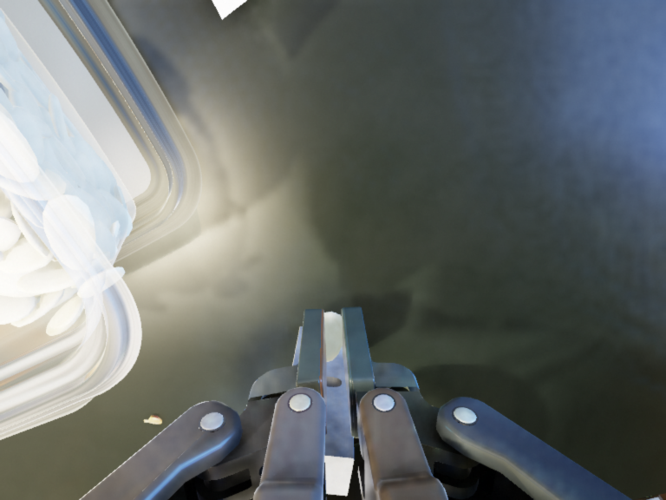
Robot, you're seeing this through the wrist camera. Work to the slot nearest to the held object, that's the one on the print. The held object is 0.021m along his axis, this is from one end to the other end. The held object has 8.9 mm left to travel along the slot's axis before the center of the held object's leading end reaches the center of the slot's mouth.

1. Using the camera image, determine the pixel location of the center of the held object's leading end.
(325, 361)

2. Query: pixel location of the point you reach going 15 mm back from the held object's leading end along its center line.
(329, 326)

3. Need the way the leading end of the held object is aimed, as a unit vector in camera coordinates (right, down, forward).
[-0.10, 0.93, 0.36]

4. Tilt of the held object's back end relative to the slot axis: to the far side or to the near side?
Far side

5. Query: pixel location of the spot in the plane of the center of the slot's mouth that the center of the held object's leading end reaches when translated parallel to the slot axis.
(323, 379)

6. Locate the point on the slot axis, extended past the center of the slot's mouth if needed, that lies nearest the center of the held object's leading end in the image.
(325, 363)

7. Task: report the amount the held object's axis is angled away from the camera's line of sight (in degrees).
52

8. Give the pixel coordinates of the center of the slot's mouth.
(323, 381)

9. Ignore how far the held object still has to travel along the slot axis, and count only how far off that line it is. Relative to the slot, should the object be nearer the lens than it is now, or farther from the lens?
Nearer

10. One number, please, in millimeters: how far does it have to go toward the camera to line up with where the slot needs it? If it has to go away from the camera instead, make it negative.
+0.8 mm
